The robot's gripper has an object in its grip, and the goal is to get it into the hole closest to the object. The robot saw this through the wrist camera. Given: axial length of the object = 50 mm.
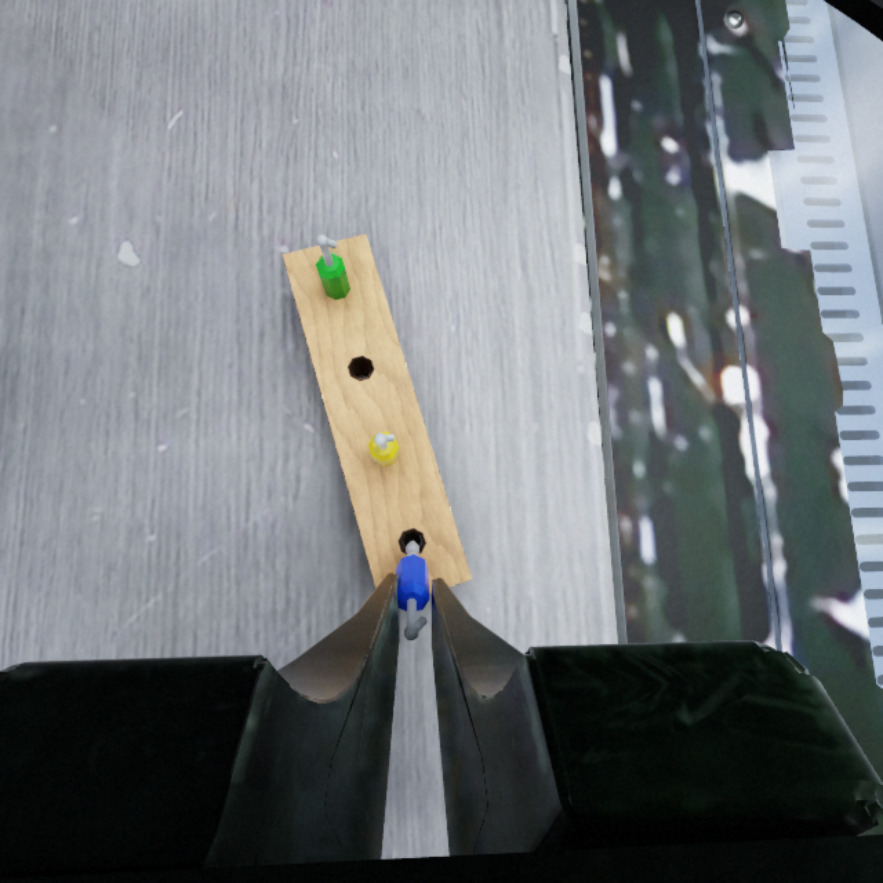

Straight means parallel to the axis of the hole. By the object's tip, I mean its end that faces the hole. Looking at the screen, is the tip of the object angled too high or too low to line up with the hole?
Too high
